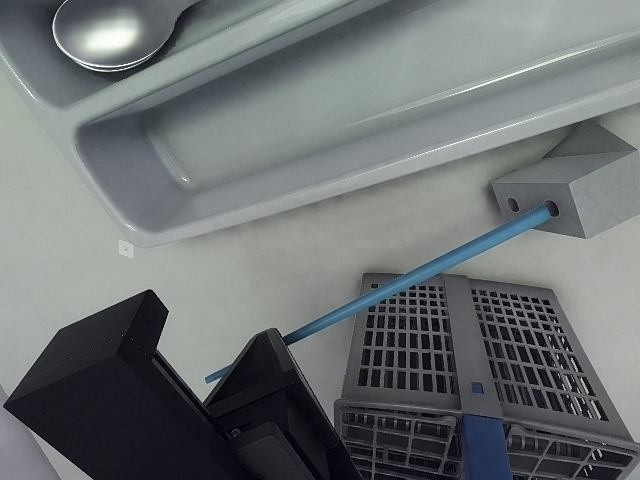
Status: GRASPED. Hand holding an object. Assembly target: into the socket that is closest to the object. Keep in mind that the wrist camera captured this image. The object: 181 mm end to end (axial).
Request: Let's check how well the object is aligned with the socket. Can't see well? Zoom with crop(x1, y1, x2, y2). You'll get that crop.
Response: crop(490, 160, 600, 270)
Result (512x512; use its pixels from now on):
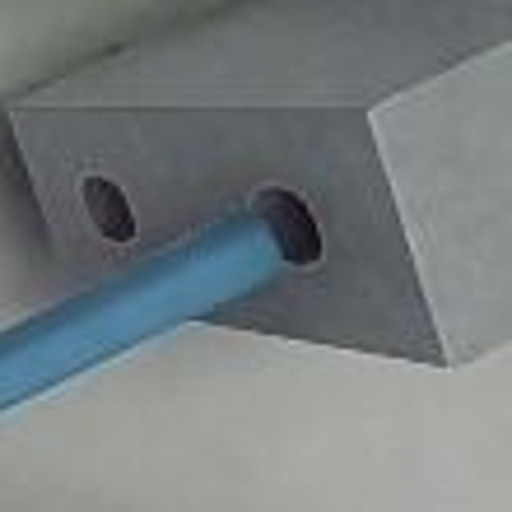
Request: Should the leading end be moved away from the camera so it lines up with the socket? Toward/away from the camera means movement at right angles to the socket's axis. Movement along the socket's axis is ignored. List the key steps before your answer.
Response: Leading end at (259, 242), socket at (286, 226)
Gap along the axis ≈ 4.6 mm
Pushed straight in, it lands at (298, 223)
Its miss has a component of 11.3 px towards the camera
Scale that way ≈ 5.97 px/mm
Offset = 11.3 / 5.97 = 1.9 mm
So: Yes
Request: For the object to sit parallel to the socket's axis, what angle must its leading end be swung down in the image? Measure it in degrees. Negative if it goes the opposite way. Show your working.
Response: Leading end at (259, 242)
30 mm back along its center line: (4, 369)
If it were straight, that would be at (3, 366)
The difference has a component of 3.0 px down in the image
At about 9.88 px/mm, that's 3.0 / 9.88 = 0.3 mm
Its tail end leans asin(0.3 / 30) = 1° that way, so its leading end points up in the image
So: 1
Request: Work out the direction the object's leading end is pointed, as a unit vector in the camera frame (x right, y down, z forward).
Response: [0.90, -0.44, 0.03]
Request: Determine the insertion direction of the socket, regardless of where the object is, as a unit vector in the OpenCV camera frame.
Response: [0.90, -0.43, 0.03]
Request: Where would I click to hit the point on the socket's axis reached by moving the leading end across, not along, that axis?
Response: (248, 244)
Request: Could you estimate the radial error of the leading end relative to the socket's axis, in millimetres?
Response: 1.9 mm
